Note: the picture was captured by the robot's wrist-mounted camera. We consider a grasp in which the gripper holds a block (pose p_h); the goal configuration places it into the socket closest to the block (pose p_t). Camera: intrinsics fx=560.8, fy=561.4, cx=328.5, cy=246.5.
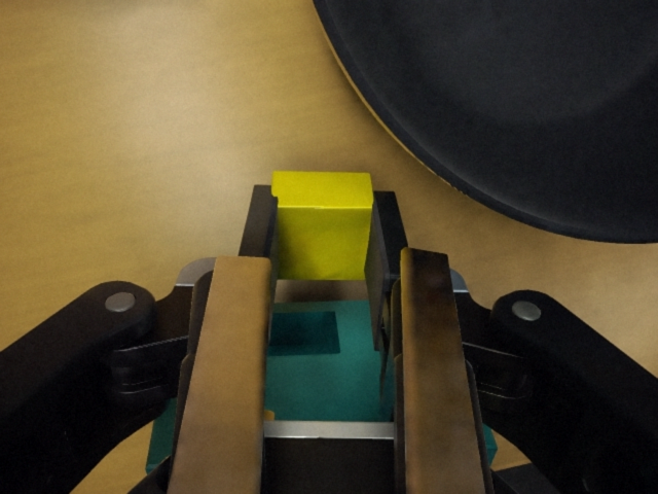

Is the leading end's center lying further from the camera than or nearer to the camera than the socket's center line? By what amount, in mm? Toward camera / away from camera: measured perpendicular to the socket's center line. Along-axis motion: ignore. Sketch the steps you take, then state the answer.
Leading end at [318, 261], socket at [292, 333]
Gap along the axis ≈ 26.7 mm
Pushed straight in, it lands at [315, 326]
Its miss has a component of 7.1 px further from the camera
Scale that way ≈ 2.4 px/mm
Offset = 7.1 / 2.4 = 3.0 mm
Answer: 3.0 mm further
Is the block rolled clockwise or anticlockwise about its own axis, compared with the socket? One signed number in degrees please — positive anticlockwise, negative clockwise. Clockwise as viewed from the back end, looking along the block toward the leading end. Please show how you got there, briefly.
Across its leading end, its midline runs from [273, 261] to [363, 262]
Matched to the socket, that would run from [273, 262] to [363, 260]
So it's rolled about 3° clockwise
Answer: -3
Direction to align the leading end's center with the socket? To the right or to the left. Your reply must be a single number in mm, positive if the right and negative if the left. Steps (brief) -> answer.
Leading end at [318, 261], socket at [292, 333]
Gap along the axis ≈ 26.7 mm
Pushed straight in, it lands at [315, 326]
Its miss has a component of 23.2 px to the right
Scale that way ≈ 3.22 px/mm
Offset = 23.2 / 3.22 = 7.2 mm
Answer: -7.2
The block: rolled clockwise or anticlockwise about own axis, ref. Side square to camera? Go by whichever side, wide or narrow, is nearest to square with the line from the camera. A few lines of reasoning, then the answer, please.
Across its leading end, its midline runs from [273, 261] to [363, 262]
Square to the camera, that would run from [273, 259] to [363, 263]
So it's rolled about 3° anticlockwise
Answer: Anticlockwise
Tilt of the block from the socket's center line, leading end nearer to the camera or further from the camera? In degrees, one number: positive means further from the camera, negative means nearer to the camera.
4
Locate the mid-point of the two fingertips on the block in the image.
[320, 222]
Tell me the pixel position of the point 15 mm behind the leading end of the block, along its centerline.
[320, 221]
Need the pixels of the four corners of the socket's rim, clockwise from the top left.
[247, 314], [335, 311], [340, 353], [245, 357]
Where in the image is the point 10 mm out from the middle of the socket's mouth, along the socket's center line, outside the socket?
[292, 310]
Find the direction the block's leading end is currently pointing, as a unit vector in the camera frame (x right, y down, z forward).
[-0.05, 0.72, 0.69]
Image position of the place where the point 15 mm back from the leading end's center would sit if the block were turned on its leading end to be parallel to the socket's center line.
[320, 218]
